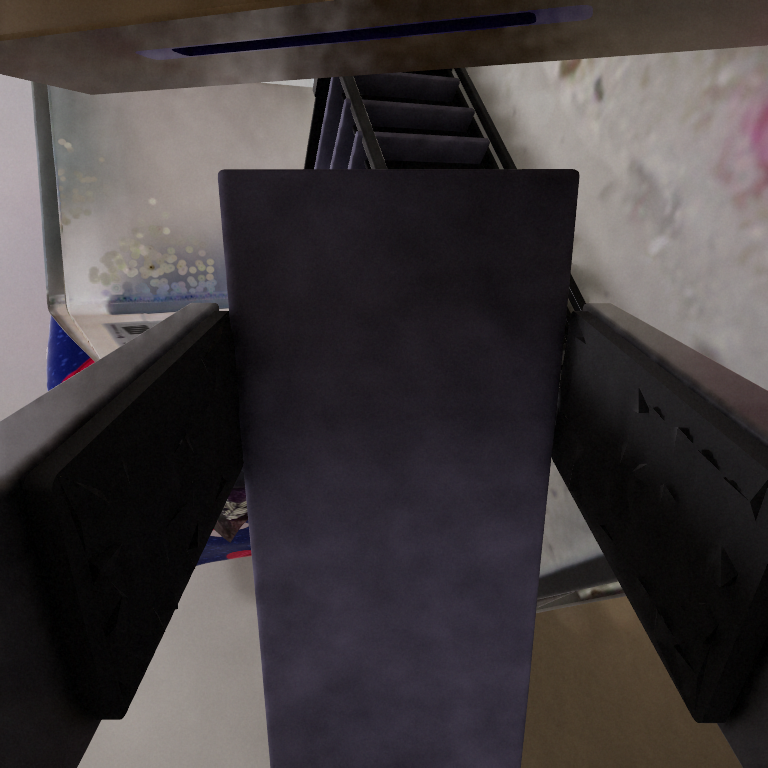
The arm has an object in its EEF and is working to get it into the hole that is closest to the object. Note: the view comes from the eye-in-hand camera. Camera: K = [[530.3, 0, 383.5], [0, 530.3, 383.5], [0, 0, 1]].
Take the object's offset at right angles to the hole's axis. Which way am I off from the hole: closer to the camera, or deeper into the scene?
Closer to the camera.
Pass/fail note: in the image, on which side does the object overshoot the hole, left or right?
Right
